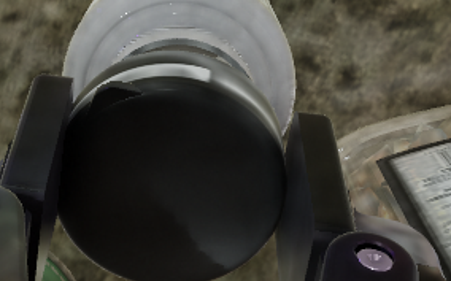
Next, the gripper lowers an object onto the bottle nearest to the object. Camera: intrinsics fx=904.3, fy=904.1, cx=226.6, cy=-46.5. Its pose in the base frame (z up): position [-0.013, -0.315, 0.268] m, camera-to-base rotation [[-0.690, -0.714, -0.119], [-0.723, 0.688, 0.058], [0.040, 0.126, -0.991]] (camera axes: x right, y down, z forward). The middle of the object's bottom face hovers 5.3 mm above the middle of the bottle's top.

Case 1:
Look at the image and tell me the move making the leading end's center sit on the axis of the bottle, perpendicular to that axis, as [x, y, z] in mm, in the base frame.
[2.0, -3.0, 0.0]
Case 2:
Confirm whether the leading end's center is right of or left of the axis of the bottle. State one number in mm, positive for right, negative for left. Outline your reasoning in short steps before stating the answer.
Leading end at [173, 148], bottle at [177, 120]
Gap along the axis ≈ 5.3 mm
Pushed straight on, it lands at [173, 138]
Its miss has a component of 3.0 px left
Scale that way ≈ 5.33 px/mm
Offset = 3.0 / 5.33 = 0.6 mm
Final answer: -0.6
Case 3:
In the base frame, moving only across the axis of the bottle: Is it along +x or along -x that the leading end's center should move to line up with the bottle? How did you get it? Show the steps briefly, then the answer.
Move right ≈ 0.6 mm, along [-0.73, -0.68, 0.00]
Move farther from the camera ≈ -3.5 mm, along [-0.68, 0.73, 0.00]
x: 0.6 × -0.73 + -3.5 × -0.68 = 1.9 mm
Final answer: +x
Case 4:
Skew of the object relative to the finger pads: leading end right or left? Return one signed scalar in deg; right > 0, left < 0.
1
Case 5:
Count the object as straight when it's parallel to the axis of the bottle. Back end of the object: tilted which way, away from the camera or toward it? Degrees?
Away from the camera, 12°
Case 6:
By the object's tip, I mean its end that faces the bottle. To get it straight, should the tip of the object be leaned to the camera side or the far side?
Lean it 12° to the far side.
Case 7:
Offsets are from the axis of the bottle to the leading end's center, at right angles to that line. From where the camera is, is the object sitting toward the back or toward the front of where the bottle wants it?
back
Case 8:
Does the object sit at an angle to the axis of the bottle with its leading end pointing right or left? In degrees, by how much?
Right, 2 degrees
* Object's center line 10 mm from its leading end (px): [169, 179]
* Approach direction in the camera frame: [-0.04, -0.13, 0.99]
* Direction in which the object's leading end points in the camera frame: [0.00, -0.33, 0.94]
